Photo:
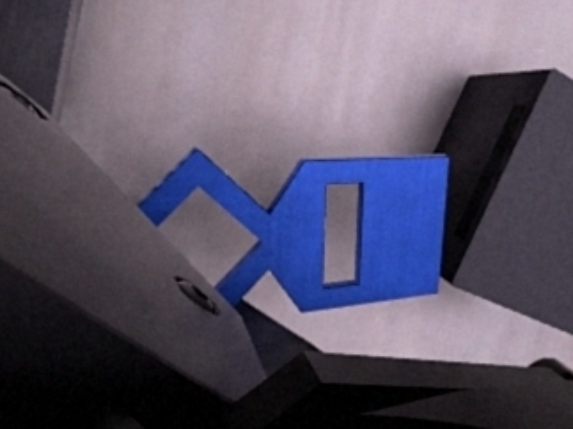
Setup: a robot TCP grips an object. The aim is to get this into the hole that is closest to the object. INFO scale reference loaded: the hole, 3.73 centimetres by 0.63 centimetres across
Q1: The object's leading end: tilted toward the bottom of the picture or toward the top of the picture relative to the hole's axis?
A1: up

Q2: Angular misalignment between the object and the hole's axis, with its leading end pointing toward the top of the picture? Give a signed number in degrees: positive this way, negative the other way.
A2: 24

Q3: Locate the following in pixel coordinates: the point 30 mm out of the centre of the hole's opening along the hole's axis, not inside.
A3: (389, 121)

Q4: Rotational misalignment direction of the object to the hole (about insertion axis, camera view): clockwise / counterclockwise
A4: clockwise

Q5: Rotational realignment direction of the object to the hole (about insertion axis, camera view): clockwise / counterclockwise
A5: counterclockwise

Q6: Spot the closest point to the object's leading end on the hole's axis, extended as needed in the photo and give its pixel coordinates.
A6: (458, 155)

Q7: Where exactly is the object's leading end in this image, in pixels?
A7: (440, 225)

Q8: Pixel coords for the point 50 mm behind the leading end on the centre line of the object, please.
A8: (228, 243)

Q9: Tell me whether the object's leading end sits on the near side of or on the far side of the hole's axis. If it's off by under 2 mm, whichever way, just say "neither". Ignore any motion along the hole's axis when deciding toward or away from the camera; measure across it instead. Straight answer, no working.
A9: near side

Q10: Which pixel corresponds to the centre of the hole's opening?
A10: (489, 171)

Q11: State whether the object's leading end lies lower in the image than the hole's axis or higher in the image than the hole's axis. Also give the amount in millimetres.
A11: lower, 17.2 mm

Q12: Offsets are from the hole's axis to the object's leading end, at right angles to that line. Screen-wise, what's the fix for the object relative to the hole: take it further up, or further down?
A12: Take it further up on the screen.

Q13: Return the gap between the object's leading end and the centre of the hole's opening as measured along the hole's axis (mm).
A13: 9.8 mm

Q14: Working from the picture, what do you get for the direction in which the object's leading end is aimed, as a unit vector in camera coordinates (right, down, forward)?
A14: [0.91, -0.05, 0.41]

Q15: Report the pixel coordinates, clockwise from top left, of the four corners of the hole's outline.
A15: (513, 105), (527, 105), (464, 240), (453, 234)

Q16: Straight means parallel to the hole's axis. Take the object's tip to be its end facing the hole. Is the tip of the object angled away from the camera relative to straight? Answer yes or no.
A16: yes

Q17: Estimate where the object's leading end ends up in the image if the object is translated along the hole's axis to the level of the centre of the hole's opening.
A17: (473, 240)
